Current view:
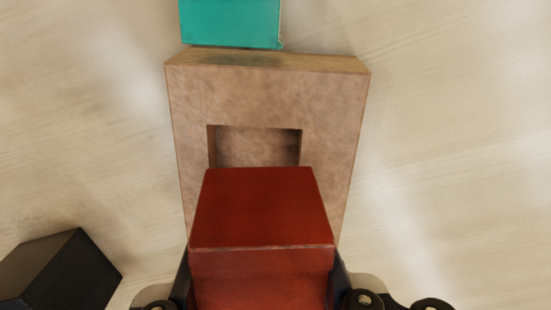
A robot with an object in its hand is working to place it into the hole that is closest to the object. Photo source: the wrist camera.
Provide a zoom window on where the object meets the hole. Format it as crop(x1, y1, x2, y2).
crop(130, 10, 410, 290)
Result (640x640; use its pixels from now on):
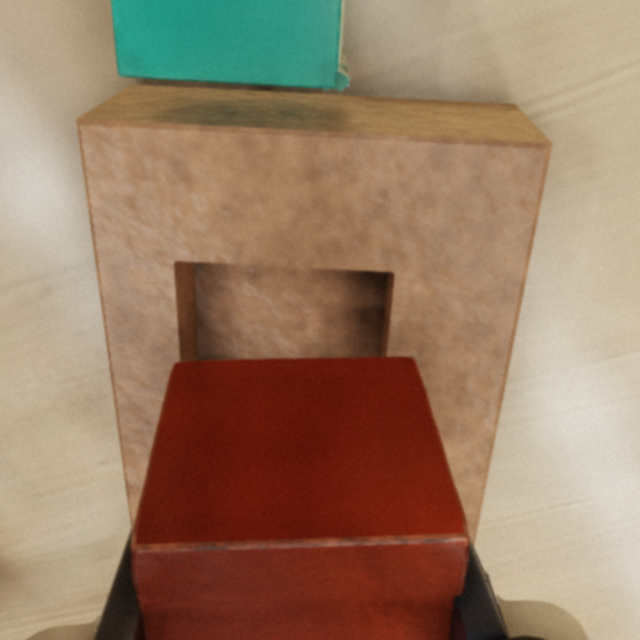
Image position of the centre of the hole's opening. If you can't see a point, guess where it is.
(282, 360)
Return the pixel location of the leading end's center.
(295, 450)
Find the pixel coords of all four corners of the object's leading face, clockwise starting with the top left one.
(170, 358), (415, 354), (400, 527), (191, 534)
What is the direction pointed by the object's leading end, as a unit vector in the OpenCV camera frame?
[-0.06, -0.50, 0.87]
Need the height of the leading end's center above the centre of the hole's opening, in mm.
24.6
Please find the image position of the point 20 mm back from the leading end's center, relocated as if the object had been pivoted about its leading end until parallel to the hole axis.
(287, 514)
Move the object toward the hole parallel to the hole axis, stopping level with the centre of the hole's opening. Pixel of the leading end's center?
(303, 389)
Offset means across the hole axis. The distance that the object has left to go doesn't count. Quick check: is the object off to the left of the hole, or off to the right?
It's off to the right.
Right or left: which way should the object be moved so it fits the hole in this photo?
left
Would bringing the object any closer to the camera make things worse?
No
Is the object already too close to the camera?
No
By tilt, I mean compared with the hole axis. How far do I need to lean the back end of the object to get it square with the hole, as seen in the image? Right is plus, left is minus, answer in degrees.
-6°
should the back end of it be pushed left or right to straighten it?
left
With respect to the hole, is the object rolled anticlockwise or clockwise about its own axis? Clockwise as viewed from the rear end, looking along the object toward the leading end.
Anticlockwise
